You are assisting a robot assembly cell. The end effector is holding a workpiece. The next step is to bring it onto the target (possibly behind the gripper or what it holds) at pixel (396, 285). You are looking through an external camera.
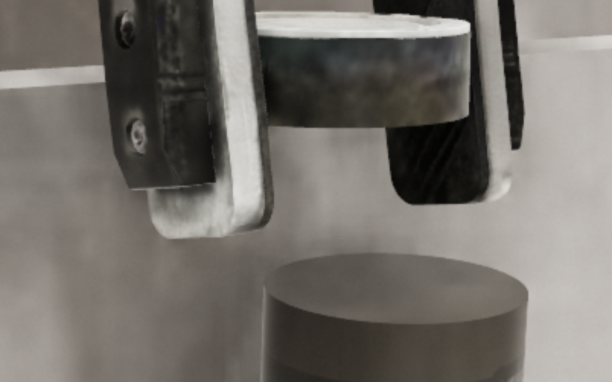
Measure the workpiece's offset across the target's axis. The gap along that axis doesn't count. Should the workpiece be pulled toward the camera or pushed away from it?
pushed

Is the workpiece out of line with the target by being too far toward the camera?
Yes

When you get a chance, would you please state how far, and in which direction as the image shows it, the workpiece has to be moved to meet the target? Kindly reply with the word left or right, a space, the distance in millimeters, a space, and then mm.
right 11.0 mm

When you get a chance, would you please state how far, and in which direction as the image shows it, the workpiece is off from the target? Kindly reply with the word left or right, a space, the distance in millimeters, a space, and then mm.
left 11.0 mm

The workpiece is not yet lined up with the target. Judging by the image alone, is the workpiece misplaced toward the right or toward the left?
Toward the left

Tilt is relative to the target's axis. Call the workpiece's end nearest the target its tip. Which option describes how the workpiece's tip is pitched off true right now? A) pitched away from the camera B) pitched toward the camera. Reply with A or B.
B
